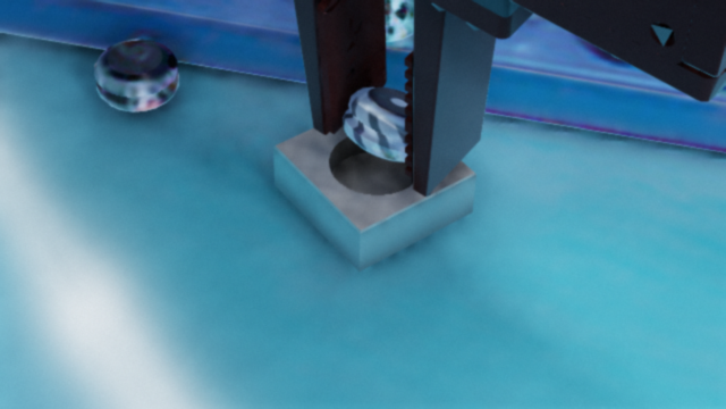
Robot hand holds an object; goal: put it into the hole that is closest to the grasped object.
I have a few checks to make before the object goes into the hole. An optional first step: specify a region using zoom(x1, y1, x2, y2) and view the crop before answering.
zoom(270, 50, 490, 270)
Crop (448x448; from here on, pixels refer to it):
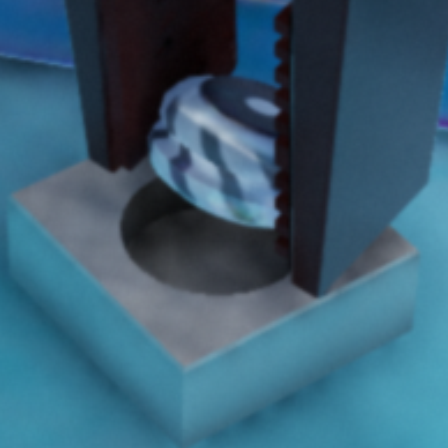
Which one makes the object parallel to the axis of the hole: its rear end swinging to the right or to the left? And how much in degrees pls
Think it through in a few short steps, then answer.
Bottom at [229, 195]
10 mm back along its center line: [257, 121]
If it were straight, that would be at [231, 130]
The difference has a component of 25.9 px to the right
At about 8.62 px/mm, that's 25.9 / 8.62 = 3.0 mm
Its rear end leans asin(3.0 / 10) = 17° that way, so its bottom points to the left
So: left, 17°
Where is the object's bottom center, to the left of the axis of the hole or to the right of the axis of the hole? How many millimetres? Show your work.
Bottom at [229, 195], hole at [216, 228]
Gap along the axis ≈ 8.4 mm
Pushed straight in, it lands at [227, 247]
Its miss has a component of 11.5 px to the right
Scale that way ≈ 8.29 px/mm
Offset = 11.5 / 8.29 = 1.4 mm
So: right, 1.4 mm
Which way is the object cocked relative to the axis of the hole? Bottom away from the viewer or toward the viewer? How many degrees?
toward, 18°
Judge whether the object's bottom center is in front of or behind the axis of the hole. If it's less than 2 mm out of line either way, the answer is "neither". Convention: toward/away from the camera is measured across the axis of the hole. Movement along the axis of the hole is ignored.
in front
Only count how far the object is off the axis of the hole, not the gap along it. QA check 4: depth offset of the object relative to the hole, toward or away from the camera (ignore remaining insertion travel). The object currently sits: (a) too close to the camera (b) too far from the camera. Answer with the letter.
a
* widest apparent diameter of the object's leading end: 168 px
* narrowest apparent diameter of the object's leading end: 65 px
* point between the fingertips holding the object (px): [257, 164]
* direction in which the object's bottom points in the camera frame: [-0.33, 0.84, 0.43]
